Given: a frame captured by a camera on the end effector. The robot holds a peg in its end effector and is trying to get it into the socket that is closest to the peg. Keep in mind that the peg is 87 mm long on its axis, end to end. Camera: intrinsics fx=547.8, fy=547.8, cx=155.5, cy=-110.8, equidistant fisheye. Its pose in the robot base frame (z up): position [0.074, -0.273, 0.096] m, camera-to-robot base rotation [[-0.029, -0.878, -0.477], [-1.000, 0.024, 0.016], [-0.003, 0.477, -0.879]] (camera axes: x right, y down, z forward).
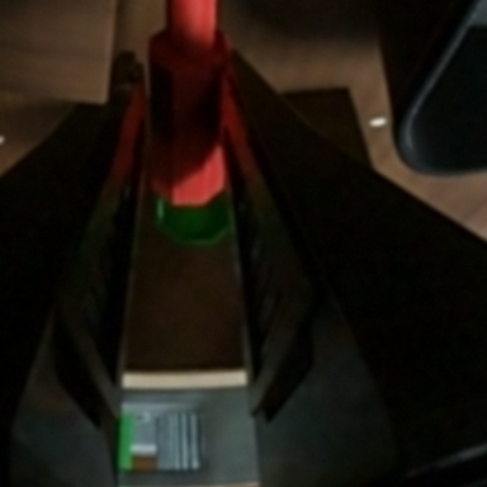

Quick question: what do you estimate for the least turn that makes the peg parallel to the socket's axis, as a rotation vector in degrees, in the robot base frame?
[0, -10, 0]

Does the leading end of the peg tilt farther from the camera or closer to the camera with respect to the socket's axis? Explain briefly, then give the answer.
If it were straight, the peg would be seen about 31° from end-on
It's seen about 41° from end-on
Its back end leans 41 - 31 = 10° farther from the camera, so its leading end points closer to the camera
Answer: closer

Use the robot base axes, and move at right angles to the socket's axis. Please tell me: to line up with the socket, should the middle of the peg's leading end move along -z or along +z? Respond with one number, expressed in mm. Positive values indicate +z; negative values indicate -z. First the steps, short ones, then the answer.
Move right ≈ 2.1 mm, along [0.00, -1.00, 0.07]
Move farther from the camera ≈ 0.2 mm, along [0.00, -0.07, -1.00]
z: 2.1 × 0.07 + 0.2 × -1.0 = -0.1 mm
Answer: -0.1

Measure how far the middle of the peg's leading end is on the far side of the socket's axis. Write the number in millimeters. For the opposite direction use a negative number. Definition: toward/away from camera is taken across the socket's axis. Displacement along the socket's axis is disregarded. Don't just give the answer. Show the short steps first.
Leading end at [187, 180], socket at [195, 209]
Gap along the axis ≈ 13.3 mm
Pushed straight in, it lands at [186, 209]
Its miss has a component of 0.9 px closer to the camera
Scale that way ≈ 3.73 px/mm
Offset = 0.9 / 3.73 = 0.2 mm
Answer: -0.2

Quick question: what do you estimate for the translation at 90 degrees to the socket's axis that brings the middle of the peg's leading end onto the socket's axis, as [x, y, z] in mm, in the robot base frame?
[0.0, -2.1, -0.1]

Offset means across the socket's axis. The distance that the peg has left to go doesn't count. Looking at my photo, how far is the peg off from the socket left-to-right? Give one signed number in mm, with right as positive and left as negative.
-2.1 mm

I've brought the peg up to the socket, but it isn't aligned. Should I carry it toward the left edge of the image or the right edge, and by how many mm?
The right edge, 2.1 mm
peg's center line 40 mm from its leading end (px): [189, 22]
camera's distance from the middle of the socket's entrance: 13.0 cm
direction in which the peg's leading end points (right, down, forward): [0.02, 0.95, 0.32]
